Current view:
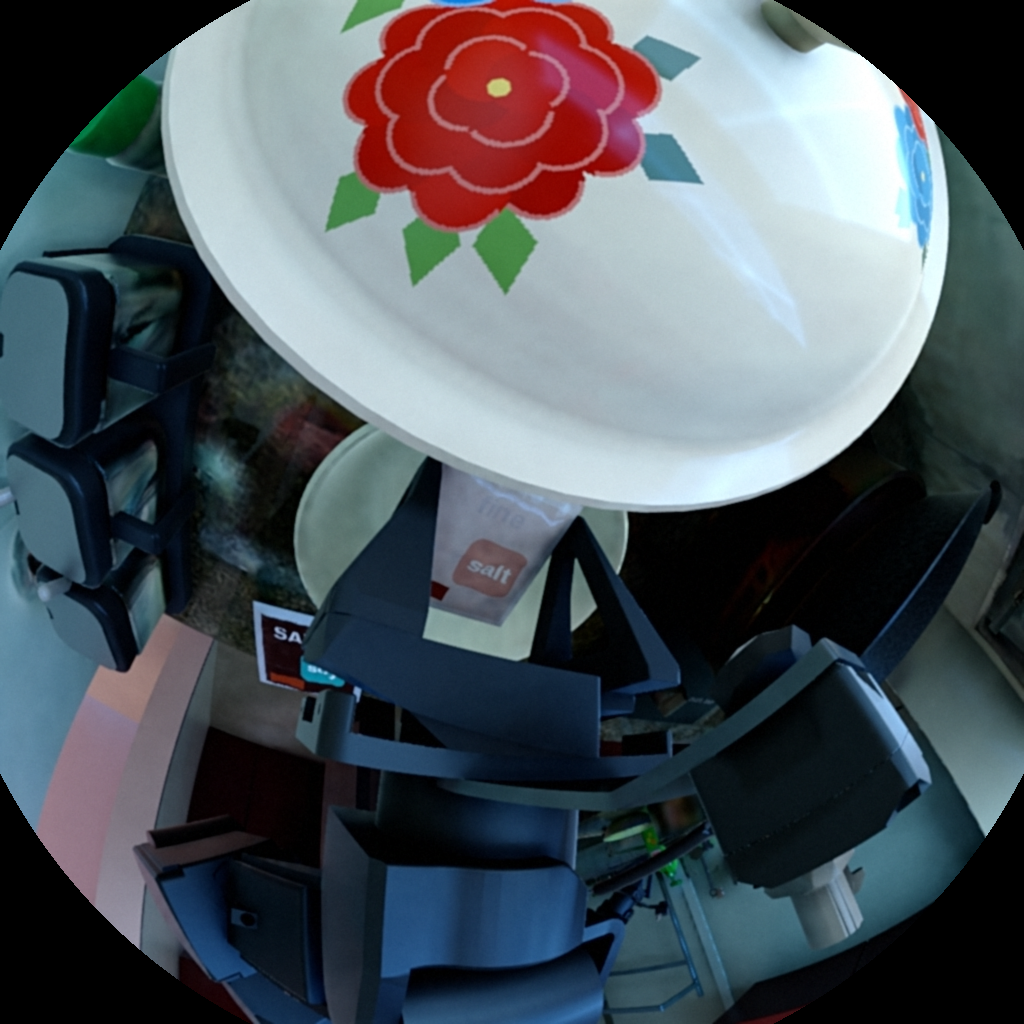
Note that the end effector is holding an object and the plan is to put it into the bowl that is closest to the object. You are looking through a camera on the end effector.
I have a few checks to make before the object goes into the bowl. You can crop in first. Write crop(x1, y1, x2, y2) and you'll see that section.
crop(260, 210, 830, 780)
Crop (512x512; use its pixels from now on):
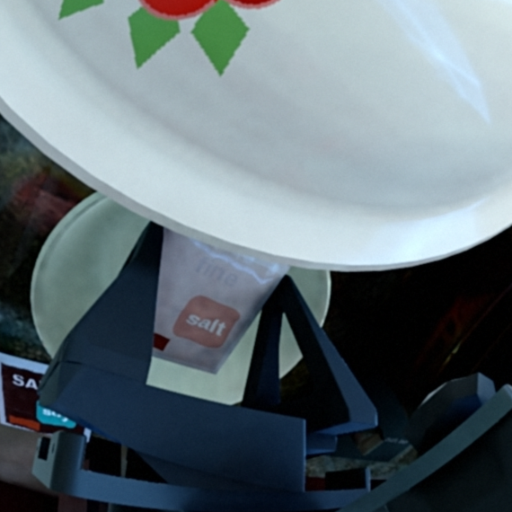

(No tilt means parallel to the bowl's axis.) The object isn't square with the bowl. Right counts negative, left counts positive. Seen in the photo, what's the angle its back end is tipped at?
-4°

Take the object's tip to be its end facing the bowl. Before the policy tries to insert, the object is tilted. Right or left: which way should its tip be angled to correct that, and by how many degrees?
Right, 4 degrees

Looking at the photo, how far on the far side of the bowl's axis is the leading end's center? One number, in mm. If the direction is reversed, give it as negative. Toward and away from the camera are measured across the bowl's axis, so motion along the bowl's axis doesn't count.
-20.9

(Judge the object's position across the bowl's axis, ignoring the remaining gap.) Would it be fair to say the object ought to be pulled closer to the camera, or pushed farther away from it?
pushed

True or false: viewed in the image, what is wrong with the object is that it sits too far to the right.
True

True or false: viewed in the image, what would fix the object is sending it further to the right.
False

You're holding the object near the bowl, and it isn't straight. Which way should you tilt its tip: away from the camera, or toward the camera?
toward

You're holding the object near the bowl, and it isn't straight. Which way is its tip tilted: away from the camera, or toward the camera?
away
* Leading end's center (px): [193, 304]
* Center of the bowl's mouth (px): [184, 323]
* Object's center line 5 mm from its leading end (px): [195, 310]
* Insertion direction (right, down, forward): [-0.17, -0.52, 0.83]
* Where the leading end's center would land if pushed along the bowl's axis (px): [191, 289]
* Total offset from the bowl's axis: 21.7 mm
